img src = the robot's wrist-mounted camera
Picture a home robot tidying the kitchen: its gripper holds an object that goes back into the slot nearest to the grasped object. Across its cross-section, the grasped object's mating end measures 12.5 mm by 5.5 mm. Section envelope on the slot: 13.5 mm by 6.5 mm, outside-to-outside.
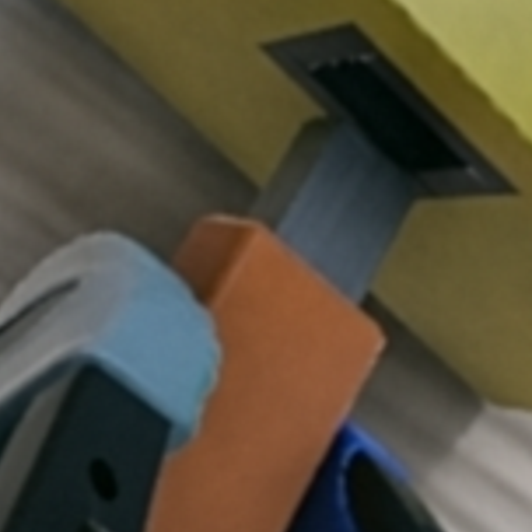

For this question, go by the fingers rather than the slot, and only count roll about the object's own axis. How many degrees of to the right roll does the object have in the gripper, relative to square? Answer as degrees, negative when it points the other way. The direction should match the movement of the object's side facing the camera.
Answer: 0
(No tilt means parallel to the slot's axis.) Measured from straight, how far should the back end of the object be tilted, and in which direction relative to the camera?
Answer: 6°, toward the camera
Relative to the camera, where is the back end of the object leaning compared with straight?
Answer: Away from the camera
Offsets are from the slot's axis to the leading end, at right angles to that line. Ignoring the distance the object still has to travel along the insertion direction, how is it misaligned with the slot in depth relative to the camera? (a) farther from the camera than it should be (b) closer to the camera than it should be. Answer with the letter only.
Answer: a
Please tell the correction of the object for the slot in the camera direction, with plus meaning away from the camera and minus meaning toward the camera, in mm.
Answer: -6.2 mm
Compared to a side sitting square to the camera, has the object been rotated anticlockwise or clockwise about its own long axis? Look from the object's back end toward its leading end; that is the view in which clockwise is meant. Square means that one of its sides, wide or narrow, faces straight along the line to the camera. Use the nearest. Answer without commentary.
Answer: clockwise
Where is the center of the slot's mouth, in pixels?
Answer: (386,117)
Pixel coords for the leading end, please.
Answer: (366,149)
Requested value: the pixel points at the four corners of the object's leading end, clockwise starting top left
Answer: (308,110), (343,111), (424,188), (387,184)
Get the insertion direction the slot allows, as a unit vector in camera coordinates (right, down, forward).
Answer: [0.52, -0.72, 0.47]
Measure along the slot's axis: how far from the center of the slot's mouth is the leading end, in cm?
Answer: 0.09 cm
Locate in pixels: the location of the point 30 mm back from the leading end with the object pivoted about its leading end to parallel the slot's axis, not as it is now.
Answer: (213,417)
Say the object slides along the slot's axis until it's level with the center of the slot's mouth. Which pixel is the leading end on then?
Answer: (370,142)
